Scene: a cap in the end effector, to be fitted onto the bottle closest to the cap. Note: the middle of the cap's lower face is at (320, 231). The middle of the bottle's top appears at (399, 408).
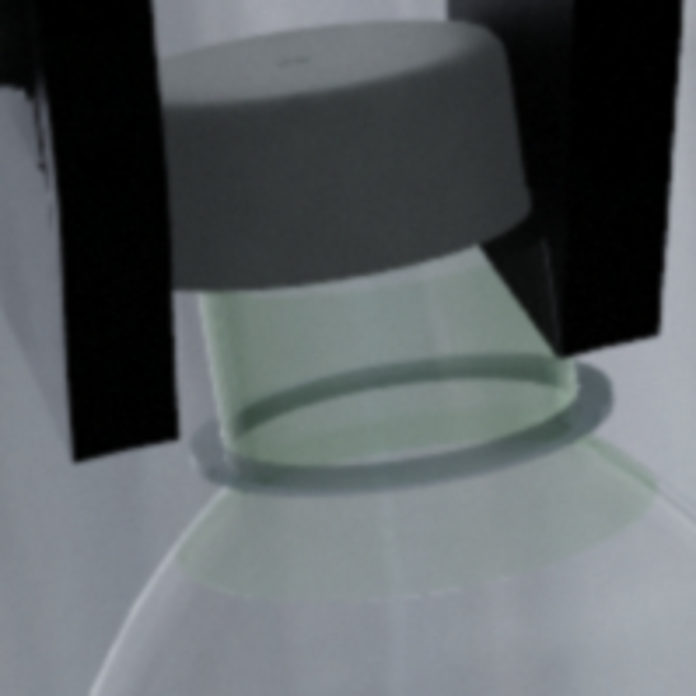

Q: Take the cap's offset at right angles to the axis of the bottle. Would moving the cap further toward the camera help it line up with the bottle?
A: No

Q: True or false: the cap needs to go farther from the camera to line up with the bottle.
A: True

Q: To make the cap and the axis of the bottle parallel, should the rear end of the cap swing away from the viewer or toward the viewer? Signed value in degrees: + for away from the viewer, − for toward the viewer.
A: 1.3

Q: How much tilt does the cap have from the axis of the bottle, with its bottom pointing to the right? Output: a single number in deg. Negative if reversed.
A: 0.0
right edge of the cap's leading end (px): (530, 200)
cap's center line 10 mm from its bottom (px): (297, 79)
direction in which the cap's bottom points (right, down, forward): [0.14, 0.94, 0.32]
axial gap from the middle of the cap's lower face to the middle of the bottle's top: 12.9 mm
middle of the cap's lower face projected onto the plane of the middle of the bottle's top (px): (348, 421)
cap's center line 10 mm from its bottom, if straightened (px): (296, 78)
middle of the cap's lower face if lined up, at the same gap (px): (371, 219)
